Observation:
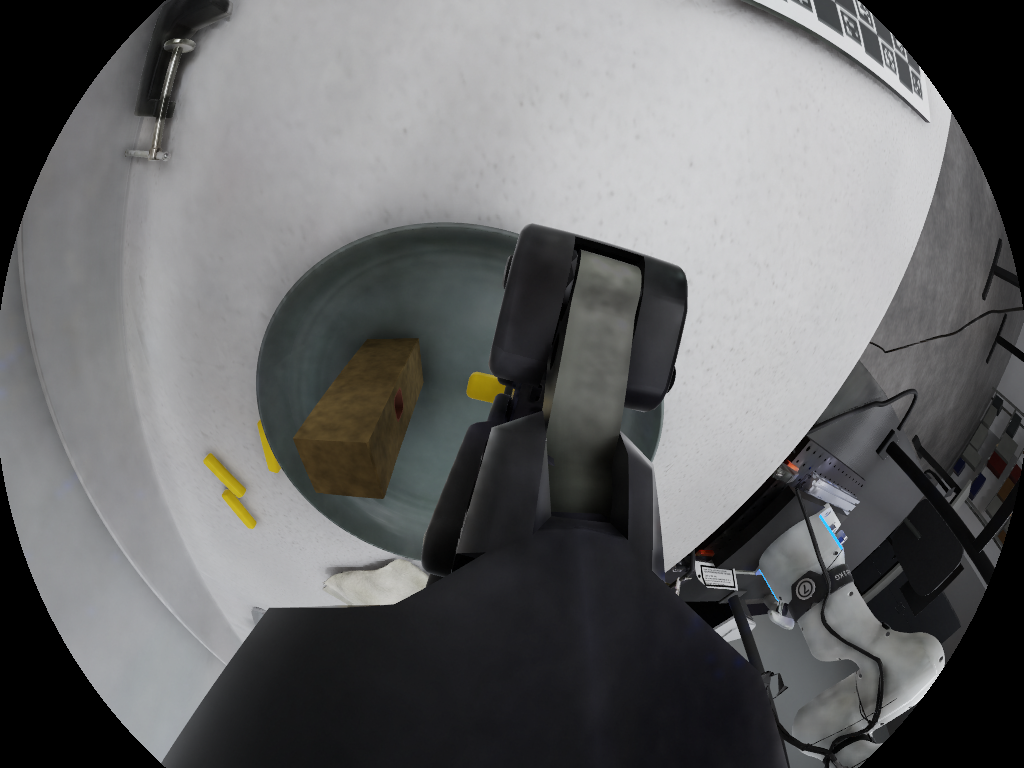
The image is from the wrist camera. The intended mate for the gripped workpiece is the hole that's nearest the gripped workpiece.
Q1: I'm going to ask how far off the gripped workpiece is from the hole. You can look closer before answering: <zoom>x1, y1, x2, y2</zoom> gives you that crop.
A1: <zoom>350, 290, 540, 480</zoom>
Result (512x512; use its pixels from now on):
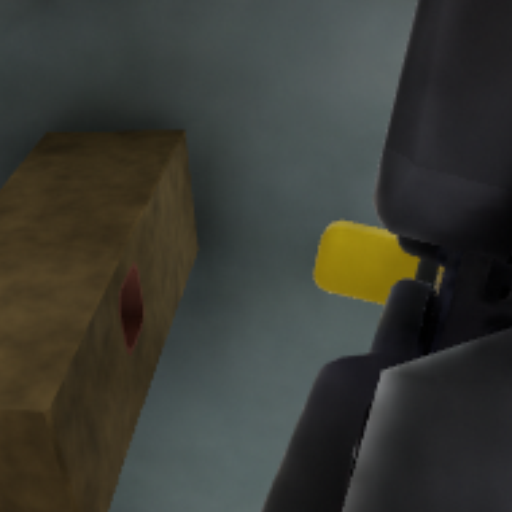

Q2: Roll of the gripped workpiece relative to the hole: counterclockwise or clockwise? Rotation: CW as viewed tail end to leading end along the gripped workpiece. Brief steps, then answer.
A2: Across its leading end, its midline runs from (313,281) to (325,221)
Matched to the hole, that would run from (314,277) to (324,224)
So it's rolled about 19° clockwise
Final answer: Clockwise

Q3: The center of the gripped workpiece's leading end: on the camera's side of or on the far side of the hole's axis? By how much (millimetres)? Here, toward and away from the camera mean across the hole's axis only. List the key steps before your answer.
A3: Leading end at (319,251), hole at (131,308)
Gap along the axis ≈ 32.7 mm
Pushed straight in, it lands at (126,251)
Its miss has a component of 6.1 px towards the camera
Scale that way ≈ 1.65 px/mm
Offset = 6.1 / 1.65 = 3.7 mm
Final answer: 3.7 mm to the camera's side

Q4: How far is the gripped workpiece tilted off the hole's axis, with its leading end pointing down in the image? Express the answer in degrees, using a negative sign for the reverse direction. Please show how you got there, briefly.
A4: Leading end at (319,251)
10 mm back along its center line: (378,265)
If it were straight, that would be at (380,251)
The difference has a component of 13.4 px down in the image
At about 6.14 px/mm, that's 13.4 / 6.14 = 2.2 mm
Its tail end leans asin(2.2 / 10) = 13° that way, so its leading end points up in the image
Final answer: -13

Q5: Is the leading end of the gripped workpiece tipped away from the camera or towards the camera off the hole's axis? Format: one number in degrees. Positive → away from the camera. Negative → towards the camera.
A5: -1

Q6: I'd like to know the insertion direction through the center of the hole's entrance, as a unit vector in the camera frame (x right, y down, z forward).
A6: [-1.00, 0.00, -0.03]

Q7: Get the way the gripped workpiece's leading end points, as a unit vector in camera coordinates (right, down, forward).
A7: [-0.97, -0.22, -0.04]

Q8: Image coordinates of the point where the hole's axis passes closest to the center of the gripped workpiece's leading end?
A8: (321,310)
